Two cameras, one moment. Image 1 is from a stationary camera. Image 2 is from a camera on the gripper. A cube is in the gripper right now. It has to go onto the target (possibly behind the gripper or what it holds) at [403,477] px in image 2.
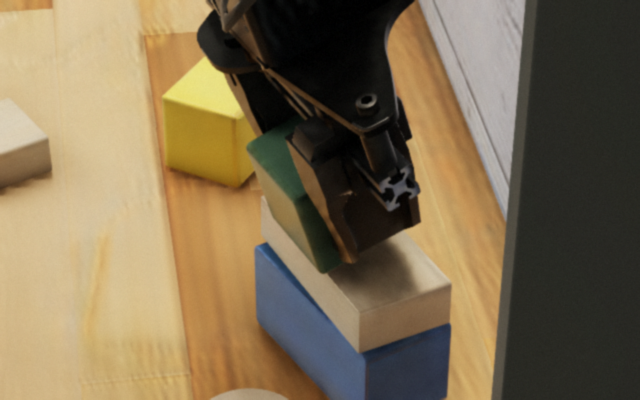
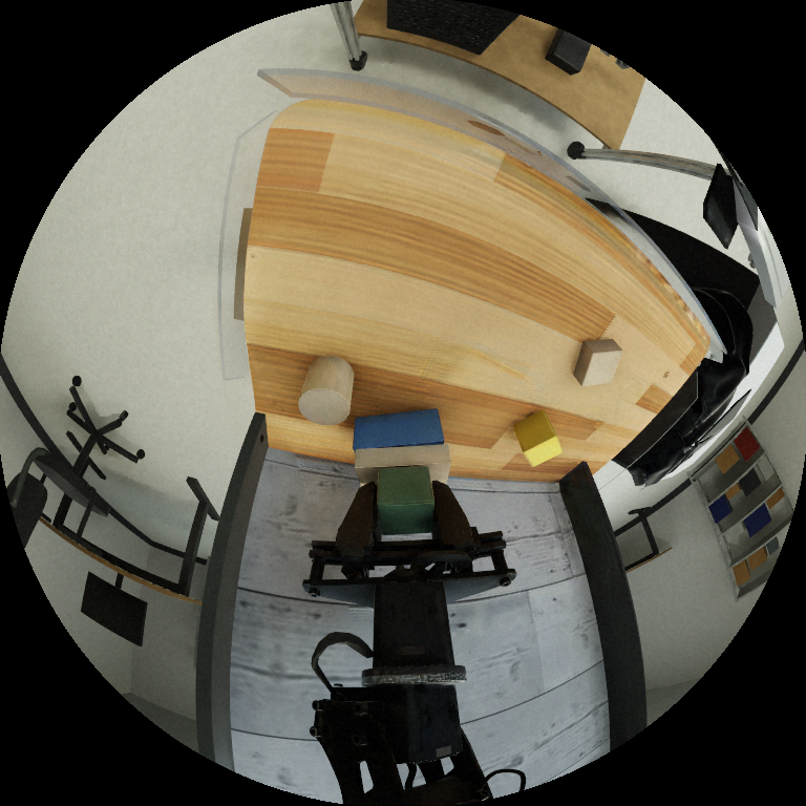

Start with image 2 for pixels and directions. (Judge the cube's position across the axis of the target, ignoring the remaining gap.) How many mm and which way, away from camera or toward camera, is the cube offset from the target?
3.8 mm toward the camera.
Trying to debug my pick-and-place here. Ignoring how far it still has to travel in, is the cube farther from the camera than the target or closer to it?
Closer
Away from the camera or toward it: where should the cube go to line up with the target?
Away from it
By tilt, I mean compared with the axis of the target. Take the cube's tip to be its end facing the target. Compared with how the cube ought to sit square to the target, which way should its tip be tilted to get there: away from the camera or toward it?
Toward it
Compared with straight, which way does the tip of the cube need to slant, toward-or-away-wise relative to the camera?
Toward the camera
